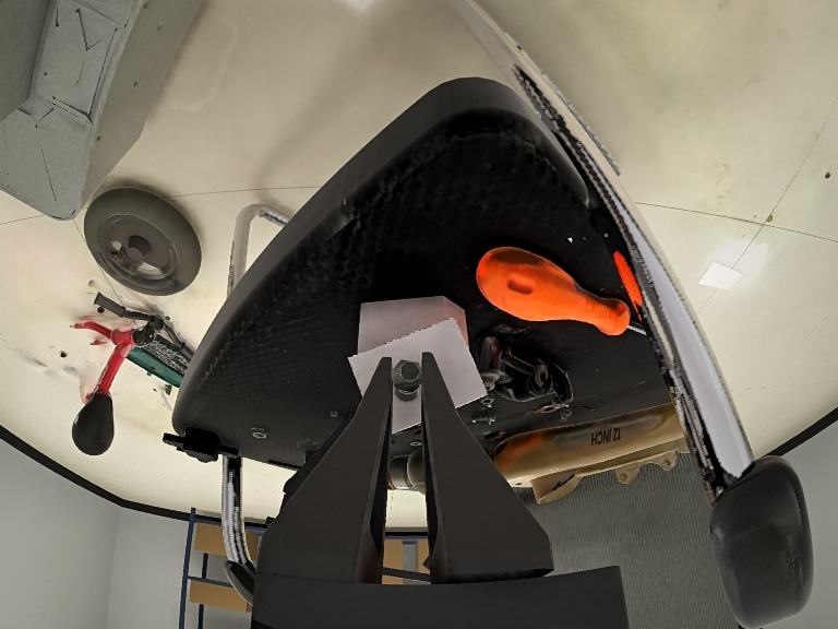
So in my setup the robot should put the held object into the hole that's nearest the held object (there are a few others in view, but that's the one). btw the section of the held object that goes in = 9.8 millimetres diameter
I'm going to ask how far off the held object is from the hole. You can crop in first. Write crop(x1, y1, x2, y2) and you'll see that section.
crop(340, 330, 450, 440)
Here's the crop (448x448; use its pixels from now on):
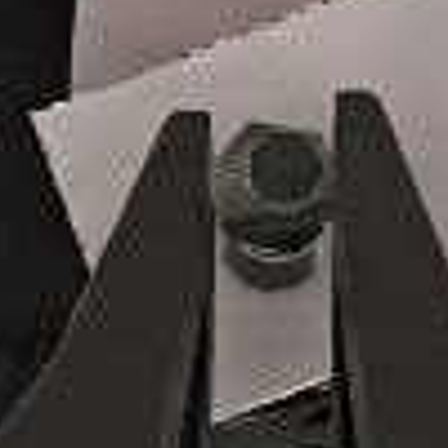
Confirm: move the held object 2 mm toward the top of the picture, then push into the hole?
No. That move goes the wrong way. Move the held object 2 mm toward the bottom of the picture. Then push it straight in.
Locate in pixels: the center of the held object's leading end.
(275, 211)
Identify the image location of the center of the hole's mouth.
(272, 241)
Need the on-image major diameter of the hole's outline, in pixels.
104 px
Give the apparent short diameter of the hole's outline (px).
99 px
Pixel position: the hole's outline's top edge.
(272, 190)
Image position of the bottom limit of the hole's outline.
(272, 293)
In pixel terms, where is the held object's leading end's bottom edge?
(275, 263)
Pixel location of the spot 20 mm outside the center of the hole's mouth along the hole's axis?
(275, 220)
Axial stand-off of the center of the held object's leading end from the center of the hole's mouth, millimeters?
Unclear when looking along the axis: probably 4 to 22 mm. A look from the side would settle it.
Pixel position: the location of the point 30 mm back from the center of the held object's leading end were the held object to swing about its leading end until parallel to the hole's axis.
(281, 166)
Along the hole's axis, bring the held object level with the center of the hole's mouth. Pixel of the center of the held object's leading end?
(273, 225)
